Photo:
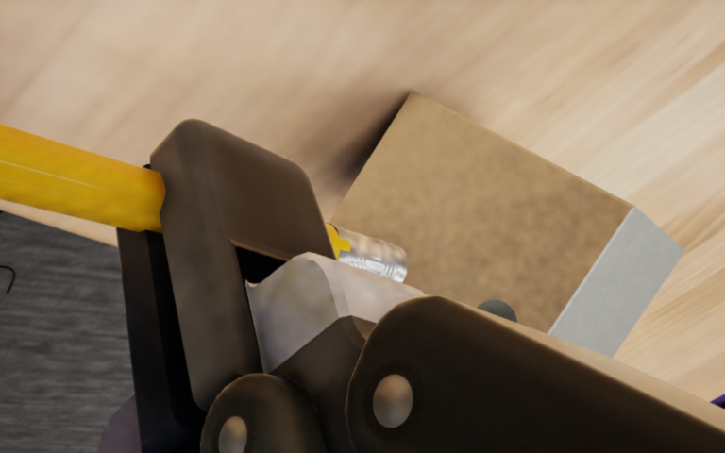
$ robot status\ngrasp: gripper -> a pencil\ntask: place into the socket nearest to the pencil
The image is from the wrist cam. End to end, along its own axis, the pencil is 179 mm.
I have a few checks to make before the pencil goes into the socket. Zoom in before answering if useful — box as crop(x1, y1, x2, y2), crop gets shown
crop(260, 183, 530, 453)
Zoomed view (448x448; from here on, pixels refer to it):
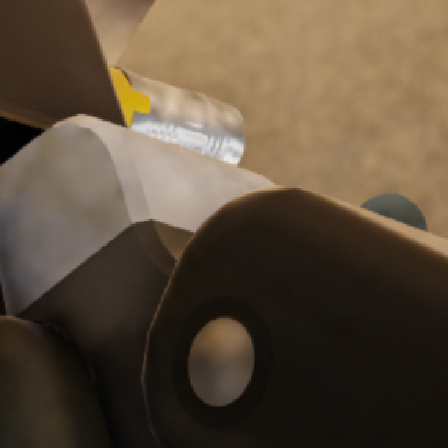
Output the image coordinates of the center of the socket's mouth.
[383, 239]
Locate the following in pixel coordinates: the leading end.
[216, 141]
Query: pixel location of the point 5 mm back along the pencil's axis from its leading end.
[182, 132]
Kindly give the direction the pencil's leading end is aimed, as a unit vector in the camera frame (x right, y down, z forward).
[0.66, 0.21, 0.73]
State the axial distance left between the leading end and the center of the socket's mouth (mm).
29.3
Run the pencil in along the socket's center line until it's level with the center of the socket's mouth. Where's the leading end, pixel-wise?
[374, 219]
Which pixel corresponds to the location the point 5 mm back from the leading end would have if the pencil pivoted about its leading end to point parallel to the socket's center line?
[184, 126]
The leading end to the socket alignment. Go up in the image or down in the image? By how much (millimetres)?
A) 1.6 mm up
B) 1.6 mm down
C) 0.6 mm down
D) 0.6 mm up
B
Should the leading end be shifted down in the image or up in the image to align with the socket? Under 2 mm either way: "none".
none
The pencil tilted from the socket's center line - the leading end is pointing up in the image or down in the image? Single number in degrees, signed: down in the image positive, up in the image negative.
-7
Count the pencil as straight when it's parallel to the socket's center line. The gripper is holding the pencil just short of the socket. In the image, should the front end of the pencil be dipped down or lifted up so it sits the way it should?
down
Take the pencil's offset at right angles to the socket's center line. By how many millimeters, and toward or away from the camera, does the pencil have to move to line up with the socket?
2.3 mm toward the camera.
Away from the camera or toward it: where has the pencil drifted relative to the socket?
Away from it
